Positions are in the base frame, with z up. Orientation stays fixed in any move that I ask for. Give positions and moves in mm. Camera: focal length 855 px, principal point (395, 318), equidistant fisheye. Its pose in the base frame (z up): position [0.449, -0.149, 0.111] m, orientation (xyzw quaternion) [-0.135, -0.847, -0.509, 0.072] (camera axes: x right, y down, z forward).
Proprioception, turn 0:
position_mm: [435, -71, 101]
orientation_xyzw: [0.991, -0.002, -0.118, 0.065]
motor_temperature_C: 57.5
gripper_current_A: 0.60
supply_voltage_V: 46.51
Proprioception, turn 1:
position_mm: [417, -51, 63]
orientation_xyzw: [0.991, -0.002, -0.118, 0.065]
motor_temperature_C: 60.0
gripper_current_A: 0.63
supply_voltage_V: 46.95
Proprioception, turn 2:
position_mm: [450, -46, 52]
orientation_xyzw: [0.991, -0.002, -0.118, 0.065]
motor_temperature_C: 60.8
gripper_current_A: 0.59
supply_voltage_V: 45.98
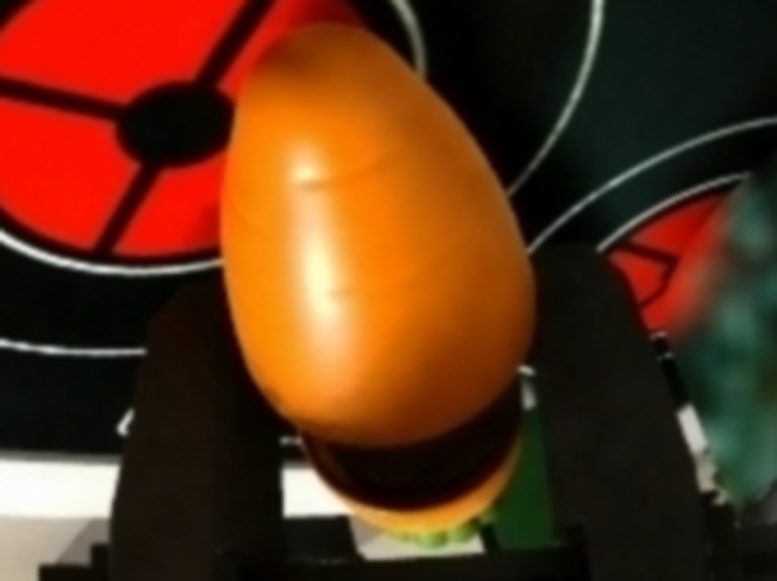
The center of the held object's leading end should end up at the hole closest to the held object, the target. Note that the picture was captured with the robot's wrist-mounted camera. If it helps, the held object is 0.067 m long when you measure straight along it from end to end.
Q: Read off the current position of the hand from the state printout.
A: [450, -46, 52]
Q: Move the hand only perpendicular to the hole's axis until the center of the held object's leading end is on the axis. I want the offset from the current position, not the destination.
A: [2, 0, -2]
